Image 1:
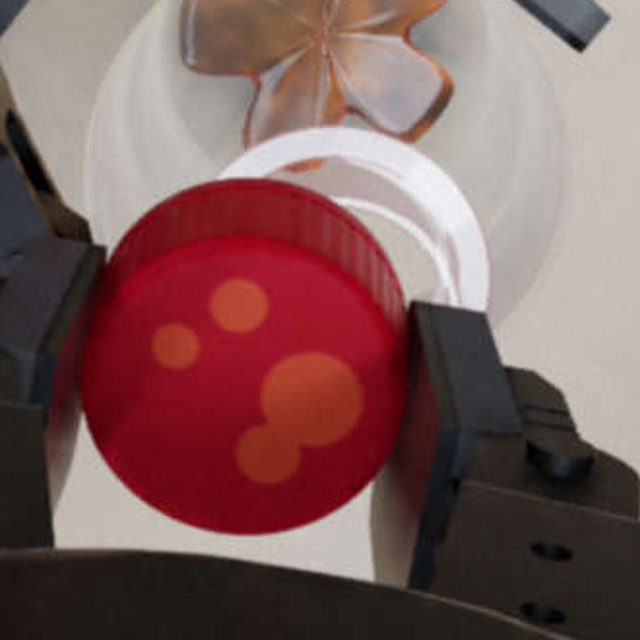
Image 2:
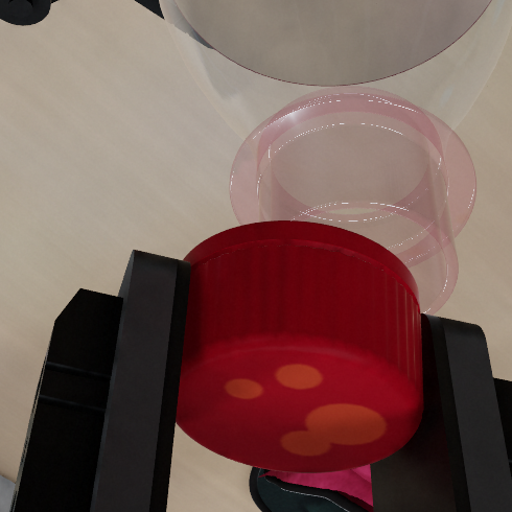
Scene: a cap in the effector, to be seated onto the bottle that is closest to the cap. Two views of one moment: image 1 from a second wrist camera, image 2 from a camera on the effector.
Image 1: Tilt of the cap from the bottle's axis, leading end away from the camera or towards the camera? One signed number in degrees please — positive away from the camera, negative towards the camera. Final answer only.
-7
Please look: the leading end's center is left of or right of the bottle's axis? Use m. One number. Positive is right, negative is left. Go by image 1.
-0.0078
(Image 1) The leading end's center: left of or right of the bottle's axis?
left
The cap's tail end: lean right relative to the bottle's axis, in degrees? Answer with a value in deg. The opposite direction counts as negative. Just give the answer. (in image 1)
0
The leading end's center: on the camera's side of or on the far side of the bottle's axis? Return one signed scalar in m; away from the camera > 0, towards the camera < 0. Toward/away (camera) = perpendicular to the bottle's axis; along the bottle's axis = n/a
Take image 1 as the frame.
-0.0001
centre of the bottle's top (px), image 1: [334, 320]
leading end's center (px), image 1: [250, 324]
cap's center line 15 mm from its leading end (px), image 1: [240, 390]
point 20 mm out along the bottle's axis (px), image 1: [332, 380]
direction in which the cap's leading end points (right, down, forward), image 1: [0.05, -0.32, 0.95]
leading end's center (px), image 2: [295, 295]
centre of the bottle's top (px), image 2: [357, 274]
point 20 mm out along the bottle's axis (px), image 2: [363, 411]
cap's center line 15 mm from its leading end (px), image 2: [290, 409]
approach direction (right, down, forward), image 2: [0.09, -0.58, 0.81]
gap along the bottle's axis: 0.0053 m
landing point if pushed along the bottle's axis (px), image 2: [295, 262]
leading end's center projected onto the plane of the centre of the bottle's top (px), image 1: [253, 310]
